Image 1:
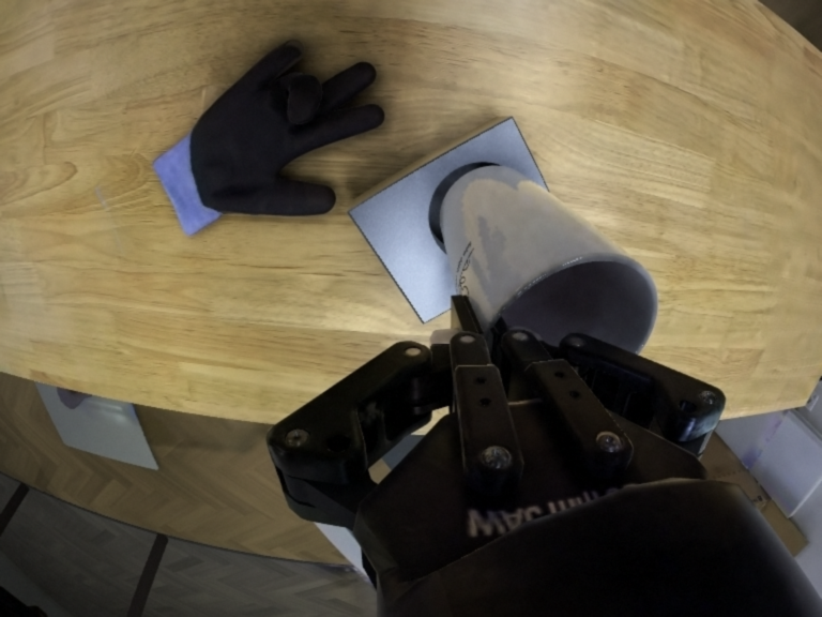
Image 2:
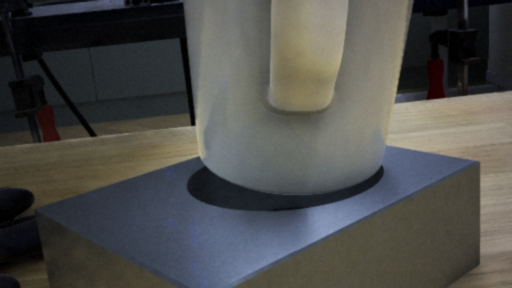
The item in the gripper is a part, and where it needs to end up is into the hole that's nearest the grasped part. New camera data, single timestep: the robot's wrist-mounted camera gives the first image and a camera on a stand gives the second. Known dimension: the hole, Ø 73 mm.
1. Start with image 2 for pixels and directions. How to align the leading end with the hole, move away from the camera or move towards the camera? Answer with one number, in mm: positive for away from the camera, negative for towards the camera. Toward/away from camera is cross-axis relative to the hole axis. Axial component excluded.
-3.5
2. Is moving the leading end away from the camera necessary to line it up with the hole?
No
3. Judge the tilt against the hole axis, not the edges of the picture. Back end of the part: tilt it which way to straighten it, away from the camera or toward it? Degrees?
Away from the camera, 10°
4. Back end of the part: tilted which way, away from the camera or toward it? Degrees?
Toward the camera, 10°
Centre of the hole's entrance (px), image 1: [482, 215]
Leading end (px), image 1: [490, 213]
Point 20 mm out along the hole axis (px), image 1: [488, 223]
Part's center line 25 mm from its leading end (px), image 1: [501, 230]
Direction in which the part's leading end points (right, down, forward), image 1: [-0.12, -0.60, 0.79]
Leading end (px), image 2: [290, 152]
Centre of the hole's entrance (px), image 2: [284, 173]
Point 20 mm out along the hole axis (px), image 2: [279, 121]
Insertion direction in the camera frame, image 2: [0.09, 0.96, 0.27]
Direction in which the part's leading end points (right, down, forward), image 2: [-0.01, 0.91, 0.42]
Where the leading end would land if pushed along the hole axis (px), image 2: [291, 170]
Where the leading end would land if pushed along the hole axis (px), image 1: [487, 211]
